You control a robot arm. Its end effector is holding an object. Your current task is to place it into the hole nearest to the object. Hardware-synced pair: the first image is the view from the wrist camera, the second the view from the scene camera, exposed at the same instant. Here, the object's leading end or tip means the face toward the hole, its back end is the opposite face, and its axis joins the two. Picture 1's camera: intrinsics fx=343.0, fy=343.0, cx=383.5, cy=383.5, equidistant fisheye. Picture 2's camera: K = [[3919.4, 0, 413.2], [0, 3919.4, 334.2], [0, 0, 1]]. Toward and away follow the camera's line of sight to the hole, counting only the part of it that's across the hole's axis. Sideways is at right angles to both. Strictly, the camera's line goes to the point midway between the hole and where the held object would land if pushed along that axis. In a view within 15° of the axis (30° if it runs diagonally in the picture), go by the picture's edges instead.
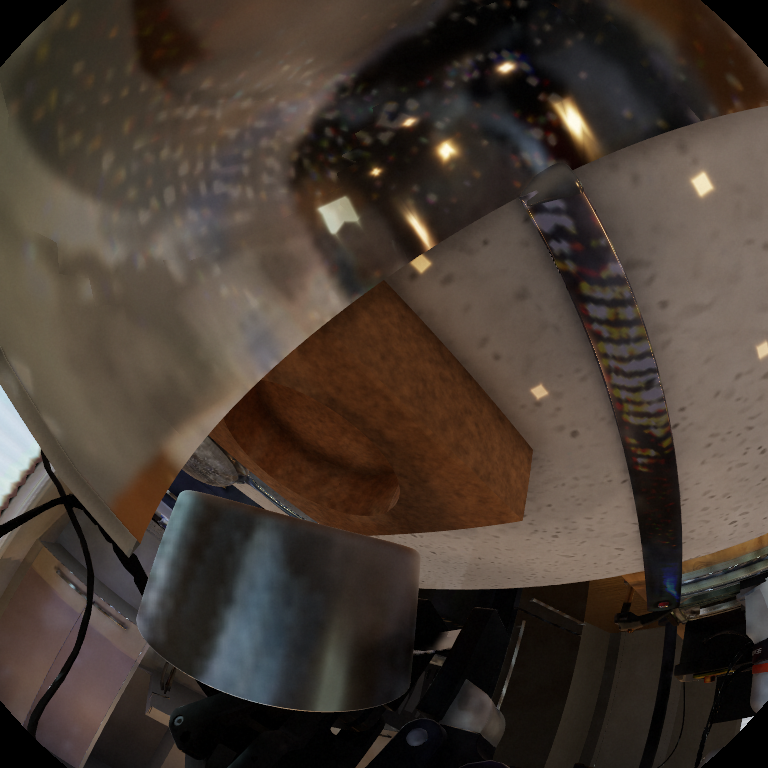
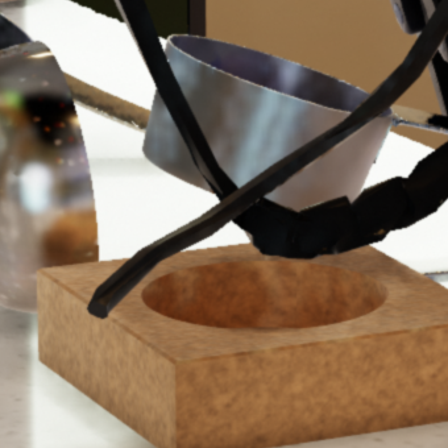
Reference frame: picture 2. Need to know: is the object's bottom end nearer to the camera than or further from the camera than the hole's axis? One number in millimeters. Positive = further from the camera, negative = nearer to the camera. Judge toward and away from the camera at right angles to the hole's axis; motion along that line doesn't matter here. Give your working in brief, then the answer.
Picture 2: leading end at (244, 186), hole at (265, 294)
Picture 1: leading end at (299, 528), hole at (303, 459)
Let g be the gap along the axis, d the offset away from picture 2's camera, and s the offset to the right in picture 2
s ≈ -4.6 mm
In picture 2 it looks 25.3 mm out along the axis: 0.96 g + 0.28 d = 25.3
In picture 1 it looks 7.1 mm across the axis (right is positive): 0.64 d + 0.77 s = 7.1
Solving: g = 21.5 mm, d = 16.6 mm
=> +16.6

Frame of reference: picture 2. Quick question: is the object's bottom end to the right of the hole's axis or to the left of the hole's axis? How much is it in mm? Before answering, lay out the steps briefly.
Leading end at (244, 186), hole at (265, 294)
Gap along the axis ≈ 21.5 mm
Pushed straight in, it lands at (245, 274)
Its miss has a component of 19.8 px to the left
Scale that way ≈ 4.29 px/mm
Offset = 19.8 / 4.29 = 4.6 mm
=> left, 4.6 mm

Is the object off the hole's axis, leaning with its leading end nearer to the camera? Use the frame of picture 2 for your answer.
yes
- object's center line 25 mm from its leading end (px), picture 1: (274, 639)
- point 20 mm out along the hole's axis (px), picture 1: (265, 518)
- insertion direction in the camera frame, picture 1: [0.37, -0.65, 0.67]
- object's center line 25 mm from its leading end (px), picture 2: (278, 85)
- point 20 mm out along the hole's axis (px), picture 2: (265, 210)
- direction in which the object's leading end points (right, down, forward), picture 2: [-0.32, 0.93, 0.19]
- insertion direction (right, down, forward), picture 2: [-0.01, 0.96, 0.29]
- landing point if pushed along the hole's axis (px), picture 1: (342, 452)

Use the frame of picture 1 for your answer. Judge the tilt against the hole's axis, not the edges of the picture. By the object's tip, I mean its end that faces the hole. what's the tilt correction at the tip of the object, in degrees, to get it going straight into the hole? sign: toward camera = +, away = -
-9°

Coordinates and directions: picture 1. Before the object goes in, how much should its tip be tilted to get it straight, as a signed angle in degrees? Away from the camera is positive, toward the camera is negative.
+9°
